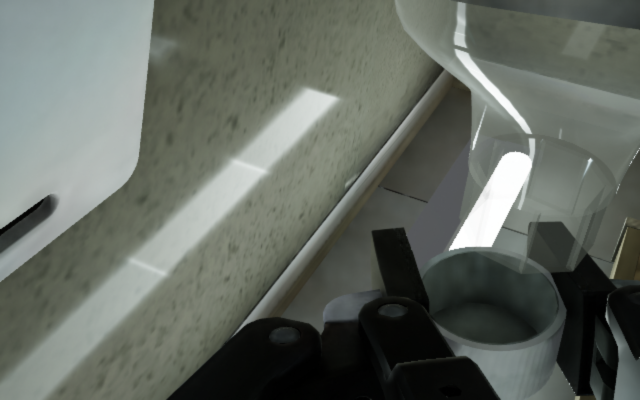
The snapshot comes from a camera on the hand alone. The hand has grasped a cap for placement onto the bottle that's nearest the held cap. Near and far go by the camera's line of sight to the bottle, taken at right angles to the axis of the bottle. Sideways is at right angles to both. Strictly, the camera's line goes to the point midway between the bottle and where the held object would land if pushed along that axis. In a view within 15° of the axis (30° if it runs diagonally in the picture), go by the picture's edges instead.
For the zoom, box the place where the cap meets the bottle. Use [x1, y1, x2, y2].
[340, 90, 640, 390]
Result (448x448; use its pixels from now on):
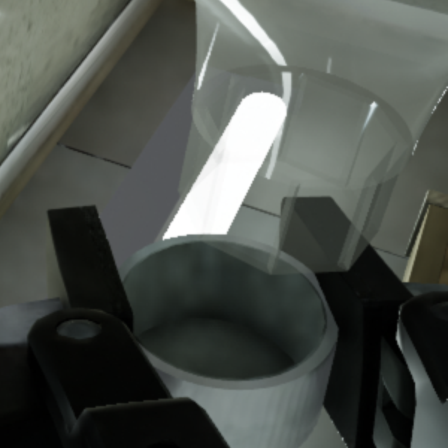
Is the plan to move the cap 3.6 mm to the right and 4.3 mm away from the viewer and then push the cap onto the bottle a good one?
Not yet. Swing the cap's tail end 5° to the left, pivoting on its leading end. Then make that move, and guide it straight on.
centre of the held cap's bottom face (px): [221, 305]
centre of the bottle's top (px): [276, 210]
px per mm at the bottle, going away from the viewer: 4.7
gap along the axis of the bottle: 14.3 mm
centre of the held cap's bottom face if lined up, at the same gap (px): [253, 292]
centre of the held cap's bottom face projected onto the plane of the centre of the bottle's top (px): [242, 222]
